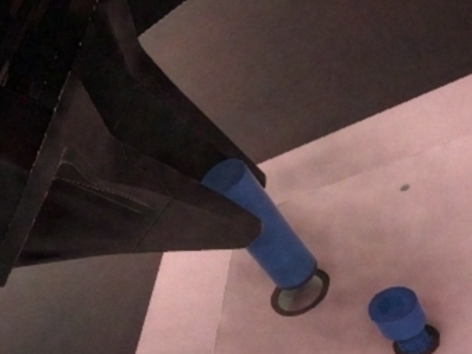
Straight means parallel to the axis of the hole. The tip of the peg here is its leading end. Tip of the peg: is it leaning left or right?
Right.
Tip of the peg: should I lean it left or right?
Left.
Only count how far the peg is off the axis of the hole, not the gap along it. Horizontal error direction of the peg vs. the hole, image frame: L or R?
R
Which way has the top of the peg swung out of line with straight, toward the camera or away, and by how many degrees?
Toward the camera, 4.1°
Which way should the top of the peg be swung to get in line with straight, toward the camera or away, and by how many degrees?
Away from the camera, 4.1°
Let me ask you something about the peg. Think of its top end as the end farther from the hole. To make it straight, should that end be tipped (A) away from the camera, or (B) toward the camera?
A
